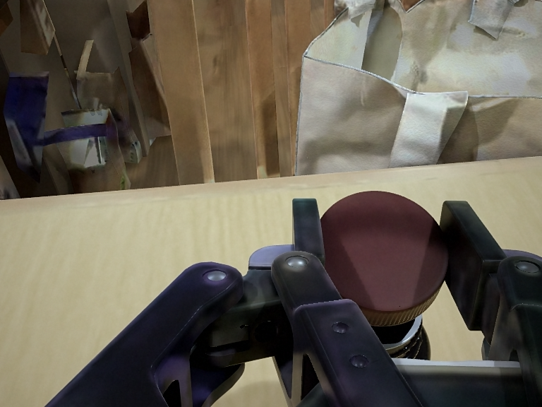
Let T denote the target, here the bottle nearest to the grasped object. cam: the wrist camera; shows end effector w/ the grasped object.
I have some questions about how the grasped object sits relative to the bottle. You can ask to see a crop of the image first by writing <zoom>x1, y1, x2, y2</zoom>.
<zoom>260, 157, 510, 407</zoom>
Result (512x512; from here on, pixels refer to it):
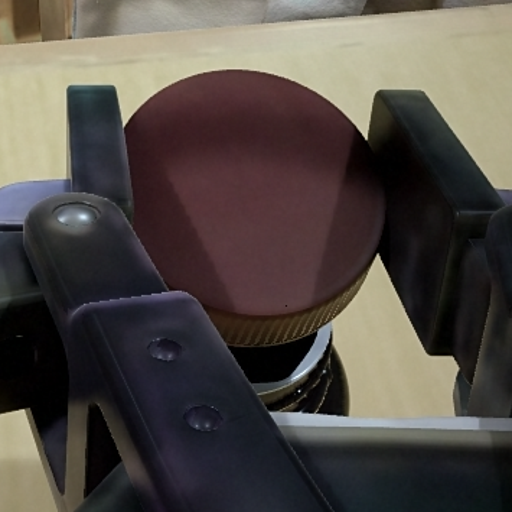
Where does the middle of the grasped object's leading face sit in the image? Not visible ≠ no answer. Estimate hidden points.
(235, 215)
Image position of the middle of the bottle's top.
(227, 305)
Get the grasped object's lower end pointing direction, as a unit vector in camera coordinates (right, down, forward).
[0.00, 0.52, 0.85]
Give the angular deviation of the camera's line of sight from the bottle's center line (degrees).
38
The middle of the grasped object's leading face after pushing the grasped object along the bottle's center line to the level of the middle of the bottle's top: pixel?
(224, 318)
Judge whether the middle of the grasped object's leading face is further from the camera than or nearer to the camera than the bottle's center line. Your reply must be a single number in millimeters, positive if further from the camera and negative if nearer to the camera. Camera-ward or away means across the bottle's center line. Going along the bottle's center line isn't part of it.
-2.9
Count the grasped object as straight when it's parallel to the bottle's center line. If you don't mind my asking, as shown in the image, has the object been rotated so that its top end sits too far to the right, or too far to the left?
Its top end sits 6° too far to the right.
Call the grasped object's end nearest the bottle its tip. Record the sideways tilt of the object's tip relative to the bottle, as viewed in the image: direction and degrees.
Left, 6°
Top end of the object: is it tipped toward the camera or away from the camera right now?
toward
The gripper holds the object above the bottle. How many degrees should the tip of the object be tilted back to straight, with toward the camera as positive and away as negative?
+16°
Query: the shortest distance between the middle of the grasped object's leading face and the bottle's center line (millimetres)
2.9
